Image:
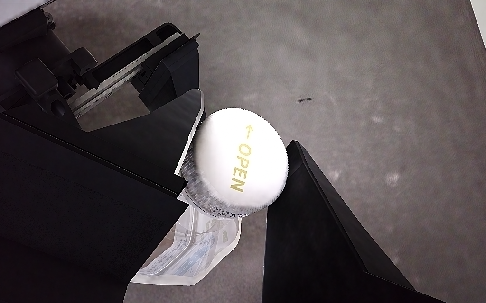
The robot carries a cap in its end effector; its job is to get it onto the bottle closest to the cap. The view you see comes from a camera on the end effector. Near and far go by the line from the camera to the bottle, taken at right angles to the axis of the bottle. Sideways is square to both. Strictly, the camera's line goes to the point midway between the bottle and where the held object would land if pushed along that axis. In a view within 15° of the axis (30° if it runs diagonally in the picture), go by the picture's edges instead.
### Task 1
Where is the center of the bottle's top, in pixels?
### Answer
[204, 192]
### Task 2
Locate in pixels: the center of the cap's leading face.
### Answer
[221, 171]
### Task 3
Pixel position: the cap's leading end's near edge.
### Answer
[179, 189]
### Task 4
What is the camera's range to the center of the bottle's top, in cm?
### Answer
13.5 cm
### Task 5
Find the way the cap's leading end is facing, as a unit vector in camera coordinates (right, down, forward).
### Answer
[-0.46, 0.30, 0.84]
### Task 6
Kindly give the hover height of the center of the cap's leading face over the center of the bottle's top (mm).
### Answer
5 mm
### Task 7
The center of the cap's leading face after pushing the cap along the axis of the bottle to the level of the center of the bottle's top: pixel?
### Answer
[215, 174]
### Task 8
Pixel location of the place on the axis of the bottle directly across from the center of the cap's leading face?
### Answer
[209, 190]
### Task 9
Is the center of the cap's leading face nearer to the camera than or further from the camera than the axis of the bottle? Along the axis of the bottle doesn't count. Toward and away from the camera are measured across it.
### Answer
further
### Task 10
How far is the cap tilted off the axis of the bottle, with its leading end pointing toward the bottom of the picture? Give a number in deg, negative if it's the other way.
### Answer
3.2
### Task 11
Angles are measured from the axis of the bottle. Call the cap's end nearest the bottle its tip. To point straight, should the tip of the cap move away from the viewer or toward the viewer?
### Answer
away
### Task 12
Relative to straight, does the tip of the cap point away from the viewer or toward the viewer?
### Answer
toward
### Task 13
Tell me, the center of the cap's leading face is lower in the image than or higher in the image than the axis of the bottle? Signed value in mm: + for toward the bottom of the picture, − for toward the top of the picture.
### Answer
-4
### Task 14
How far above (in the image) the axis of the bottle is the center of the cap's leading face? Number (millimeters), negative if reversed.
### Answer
4
